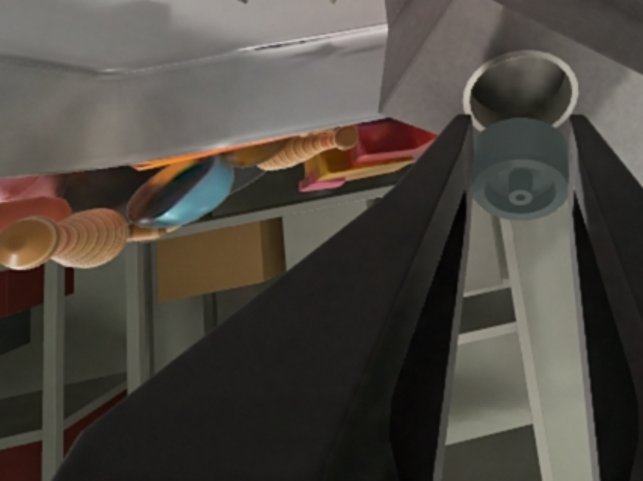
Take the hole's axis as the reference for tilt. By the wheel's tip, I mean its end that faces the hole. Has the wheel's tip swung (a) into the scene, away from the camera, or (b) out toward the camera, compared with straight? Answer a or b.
b
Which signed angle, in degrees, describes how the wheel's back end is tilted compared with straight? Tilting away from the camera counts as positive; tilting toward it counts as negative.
+2°
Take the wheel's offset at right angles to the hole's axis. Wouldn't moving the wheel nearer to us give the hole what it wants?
Yes
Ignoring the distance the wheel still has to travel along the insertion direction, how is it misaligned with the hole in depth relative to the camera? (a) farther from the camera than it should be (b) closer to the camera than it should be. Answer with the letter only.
a
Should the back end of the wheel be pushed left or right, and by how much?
Right, 9°
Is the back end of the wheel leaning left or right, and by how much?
Left, 9°
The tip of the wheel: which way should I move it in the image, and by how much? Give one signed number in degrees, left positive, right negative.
9°
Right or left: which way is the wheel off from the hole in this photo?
It's off to the left.
